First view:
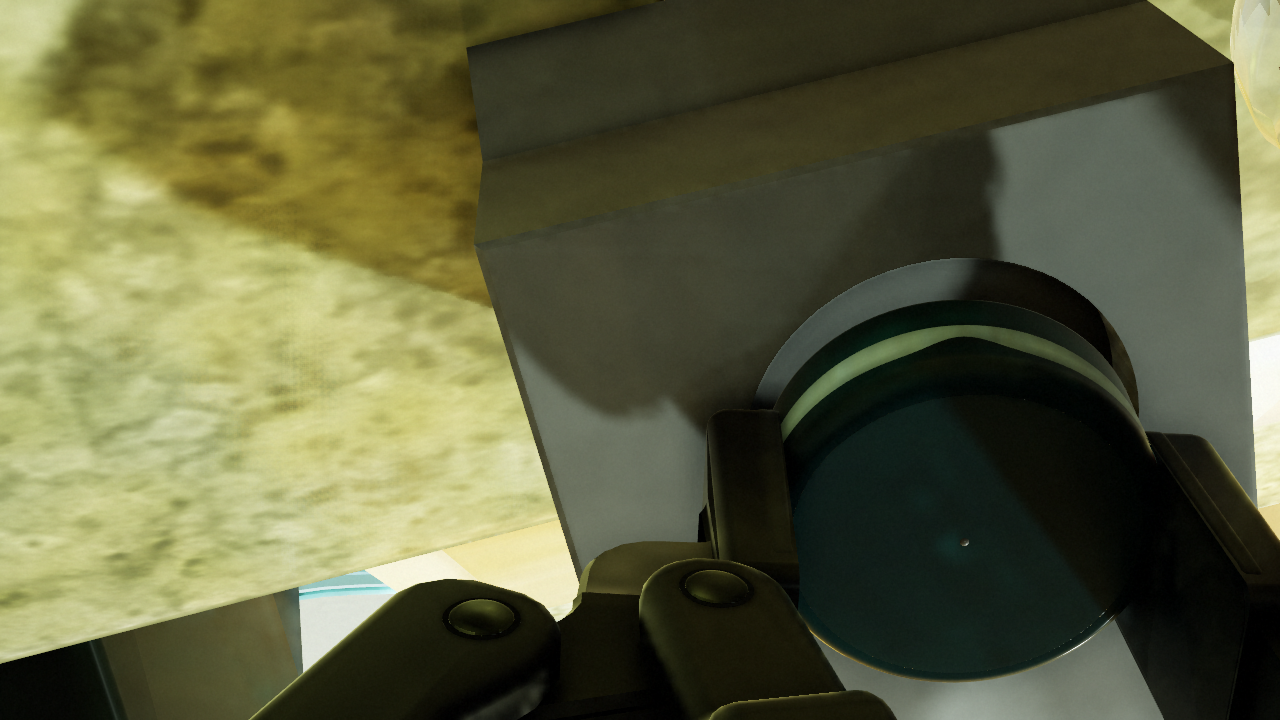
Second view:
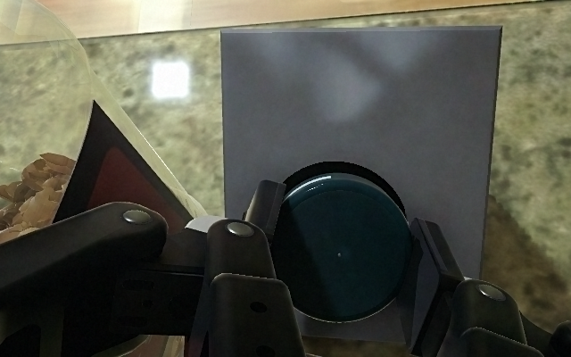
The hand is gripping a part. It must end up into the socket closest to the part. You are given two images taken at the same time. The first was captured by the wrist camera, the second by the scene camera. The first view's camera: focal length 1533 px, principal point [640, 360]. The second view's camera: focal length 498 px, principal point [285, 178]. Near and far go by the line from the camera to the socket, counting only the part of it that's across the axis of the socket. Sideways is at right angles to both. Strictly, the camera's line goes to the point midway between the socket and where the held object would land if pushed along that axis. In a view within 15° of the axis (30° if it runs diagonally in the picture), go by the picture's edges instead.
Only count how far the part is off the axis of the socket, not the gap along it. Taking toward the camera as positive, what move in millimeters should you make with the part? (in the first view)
-0.7 mm

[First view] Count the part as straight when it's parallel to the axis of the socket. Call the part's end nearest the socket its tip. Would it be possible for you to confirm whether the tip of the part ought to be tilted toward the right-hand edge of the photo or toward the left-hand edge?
It ought to be tilted toward the left-hand edge.

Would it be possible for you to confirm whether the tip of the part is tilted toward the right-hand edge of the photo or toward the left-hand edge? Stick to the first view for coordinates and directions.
It is tilted toward the right-hand edge.
